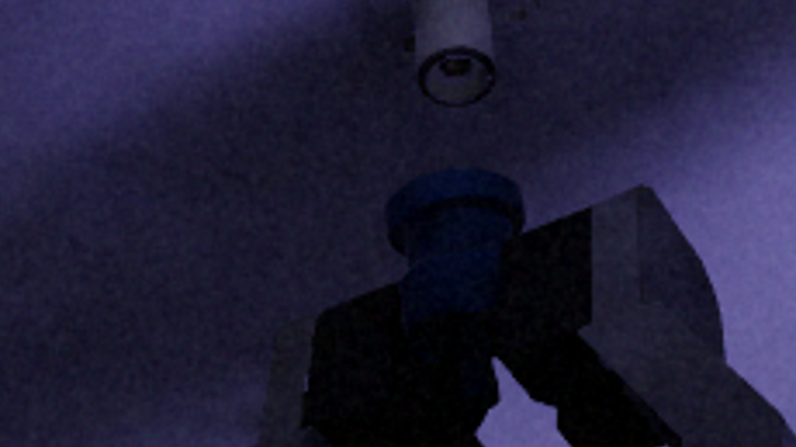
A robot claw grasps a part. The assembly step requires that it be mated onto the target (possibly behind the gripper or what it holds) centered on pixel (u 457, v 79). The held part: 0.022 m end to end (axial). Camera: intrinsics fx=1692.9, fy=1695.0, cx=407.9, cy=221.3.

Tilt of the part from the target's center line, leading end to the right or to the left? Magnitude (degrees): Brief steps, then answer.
Leading end at (453, 202)
20 mm back along its center line: (479, 386)
If it were straight, that would be at (467, 362)
The difference has a component of 10.5 px to the right
At about 10.91 px/mm, that's 10.5 / 10.91 = 1.0 mm
Its rear end leans asin(1.0 / 20) = 3° that way, so its leading end points to the left
=> left, 3°
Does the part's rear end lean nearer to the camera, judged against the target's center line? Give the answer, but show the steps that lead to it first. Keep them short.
If it were straight, the part would be seen about 46° from end-on
It's seen about 59° from end-on
Its rear end leans 59 - 46 = 13° further from the camera, so its leading end points nearer to the camera
=> no
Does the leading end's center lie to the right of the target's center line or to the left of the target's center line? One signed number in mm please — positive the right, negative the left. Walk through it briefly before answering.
Leading end at (453, 202), target at (457, 79)
Gap along the axis ≈ 17.8 mm
Pushed straight on, it lands at (442, 81)
Its miss has a component of 15.1 px to the left
Scale that way ≈ 9.44 px/mm
Offset = 15.1 / 9.44 = 1.6 mm
=> -1.6
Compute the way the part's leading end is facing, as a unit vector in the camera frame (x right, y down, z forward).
[-0.11, -0.86, 0.50]
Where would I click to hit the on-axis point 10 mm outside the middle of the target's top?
(463, 145)
